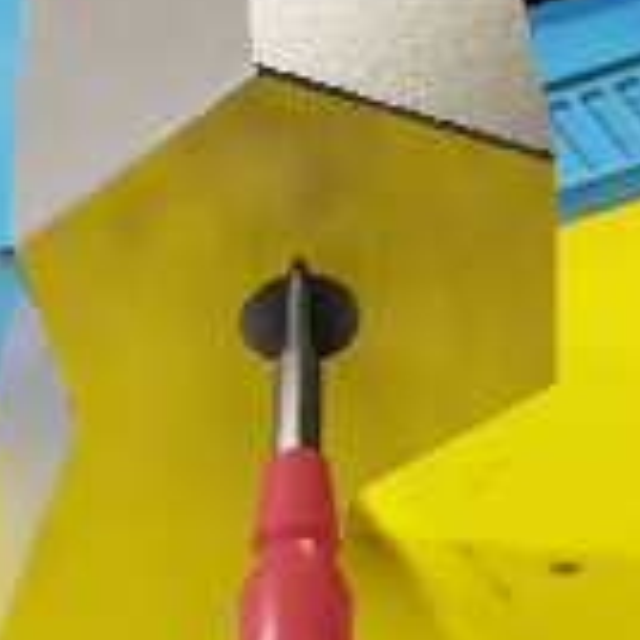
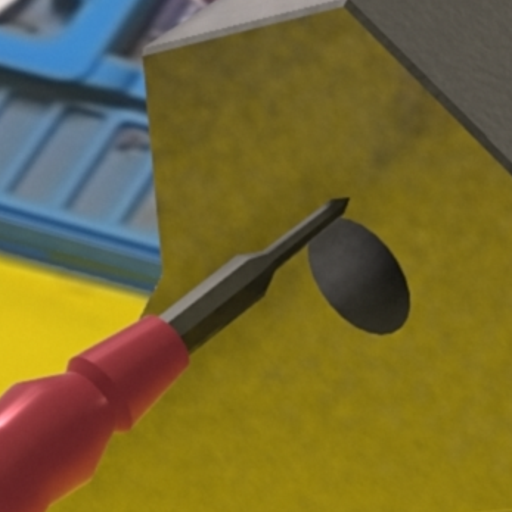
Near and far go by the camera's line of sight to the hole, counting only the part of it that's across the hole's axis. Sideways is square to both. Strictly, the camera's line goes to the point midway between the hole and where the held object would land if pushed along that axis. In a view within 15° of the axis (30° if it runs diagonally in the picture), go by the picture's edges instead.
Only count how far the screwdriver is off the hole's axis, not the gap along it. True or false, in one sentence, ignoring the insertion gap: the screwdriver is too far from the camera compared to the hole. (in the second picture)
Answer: False, it is not too far from the camera.

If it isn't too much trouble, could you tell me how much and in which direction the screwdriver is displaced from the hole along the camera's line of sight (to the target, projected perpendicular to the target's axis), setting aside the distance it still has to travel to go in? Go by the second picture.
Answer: 7.2 mm toward the camera

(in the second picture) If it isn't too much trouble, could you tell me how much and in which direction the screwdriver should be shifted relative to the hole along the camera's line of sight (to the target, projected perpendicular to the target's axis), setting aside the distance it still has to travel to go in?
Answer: 7.2 mm away from the camera

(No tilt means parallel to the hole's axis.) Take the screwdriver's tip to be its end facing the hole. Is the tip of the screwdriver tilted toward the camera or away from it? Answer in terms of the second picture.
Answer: toward

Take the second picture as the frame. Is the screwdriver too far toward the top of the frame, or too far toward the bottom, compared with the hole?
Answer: Too far toward the top

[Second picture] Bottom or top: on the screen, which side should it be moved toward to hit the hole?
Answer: bottom

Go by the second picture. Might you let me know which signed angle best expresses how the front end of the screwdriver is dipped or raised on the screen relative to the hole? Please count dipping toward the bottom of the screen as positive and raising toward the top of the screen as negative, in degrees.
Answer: -2°

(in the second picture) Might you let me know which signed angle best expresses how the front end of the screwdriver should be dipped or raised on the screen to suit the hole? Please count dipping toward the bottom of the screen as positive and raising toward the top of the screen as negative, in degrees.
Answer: +2°
